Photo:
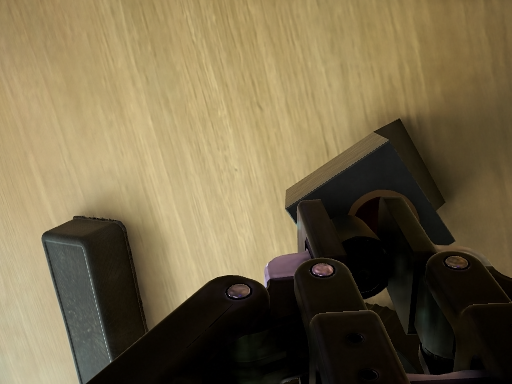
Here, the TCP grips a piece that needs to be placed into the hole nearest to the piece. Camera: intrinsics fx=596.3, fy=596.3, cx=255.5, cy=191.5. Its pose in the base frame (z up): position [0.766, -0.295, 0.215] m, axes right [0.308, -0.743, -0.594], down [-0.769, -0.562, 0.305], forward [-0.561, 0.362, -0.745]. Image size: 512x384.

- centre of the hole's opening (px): (382, 225)
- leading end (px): (344, 238)
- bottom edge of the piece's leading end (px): (343, 262)
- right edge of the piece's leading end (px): (370, 238)
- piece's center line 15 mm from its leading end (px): (354, 257)
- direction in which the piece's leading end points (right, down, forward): [-0.04, -0.28, 0.96]
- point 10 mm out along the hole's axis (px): (387, 233)
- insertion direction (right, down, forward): [0.06, -0.17, 0.98]
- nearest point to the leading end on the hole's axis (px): (384, 228)
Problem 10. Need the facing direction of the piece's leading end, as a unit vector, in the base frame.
[-0.33, 0.54, -0.77]
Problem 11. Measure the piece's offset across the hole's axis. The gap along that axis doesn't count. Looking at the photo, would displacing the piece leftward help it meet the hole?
No
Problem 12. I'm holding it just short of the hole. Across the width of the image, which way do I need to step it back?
To the right.
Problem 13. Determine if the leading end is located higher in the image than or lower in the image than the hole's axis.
lower
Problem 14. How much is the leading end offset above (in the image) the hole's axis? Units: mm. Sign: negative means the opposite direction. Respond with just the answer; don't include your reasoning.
-3.4
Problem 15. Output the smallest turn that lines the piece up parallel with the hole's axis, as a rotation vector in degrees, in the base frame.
[-7, 2, 5]
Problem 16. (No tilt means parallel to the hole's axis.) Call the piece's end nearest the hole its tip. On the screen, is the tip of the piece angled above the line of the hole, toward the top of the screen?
Yes
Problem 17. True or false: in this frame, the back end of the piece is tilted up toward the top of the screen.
False
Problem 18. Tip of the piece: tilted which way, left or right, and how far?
6° to the left
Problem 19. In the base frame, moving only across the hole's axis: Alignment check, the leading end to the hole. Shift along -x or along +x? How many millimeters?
6.8 mm +x
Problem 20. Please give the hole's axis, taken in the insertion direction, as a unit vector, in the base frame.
[-0.41, 0.41, -0.82]
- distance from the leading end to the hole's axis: 12.3 mm
